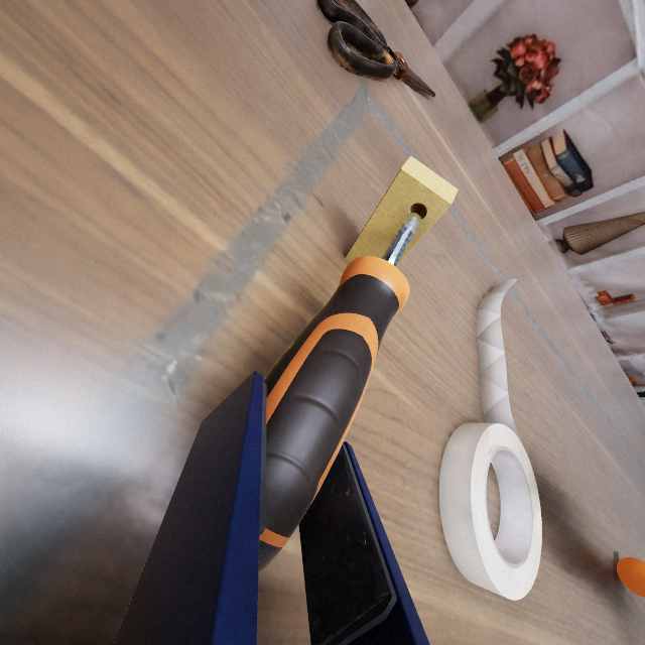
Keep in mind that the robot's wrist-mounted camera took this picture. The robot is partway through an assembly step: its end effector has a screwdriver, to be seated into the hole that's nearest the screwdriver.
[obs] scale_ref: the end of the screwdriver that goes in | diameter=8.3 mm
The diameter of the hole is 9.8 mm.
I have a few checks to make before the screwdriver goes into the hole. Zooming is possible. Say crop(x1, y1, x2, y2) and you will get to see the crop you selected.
crop(370, 180, 480, 290)
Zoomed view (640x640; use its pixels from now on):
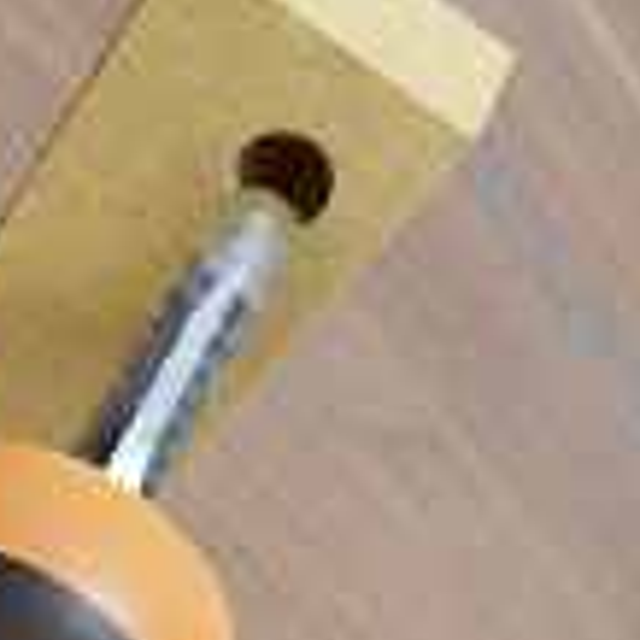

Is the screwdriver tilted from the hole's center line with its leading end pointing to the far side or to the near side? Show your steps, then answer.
If it were straight, the screwdriver would be seen about 30° from end-on
It's seen about 39° from end-on
Its tail end leans 39 - 30 = 9° to the far side, so its leading end points to the near side
=> near side

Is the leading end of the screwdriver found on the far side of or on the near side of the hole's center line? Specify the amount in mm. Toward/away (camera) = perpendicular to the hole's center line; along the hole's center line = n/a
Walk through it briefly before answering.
Leading end at (256, 225), hole at (280, 182)
Gap along the axis ≈ 5.2 mm
Pushed straight in, it lands at (271, 199)
Its miss has a component of 20.3 px to the far side
Scale that way ≈ 10.1 px/mm
Offset = 20.3 / 10.1 = 2.0 mm
=> 2.0 mm to the far side
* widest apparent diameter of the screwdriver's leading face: 89 px
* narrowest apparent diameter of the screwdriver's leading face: 74 px
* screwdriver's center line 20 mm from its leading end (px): (177, 359)
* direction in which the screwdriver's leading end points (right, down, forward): [0.49, -0.75, 0.44]
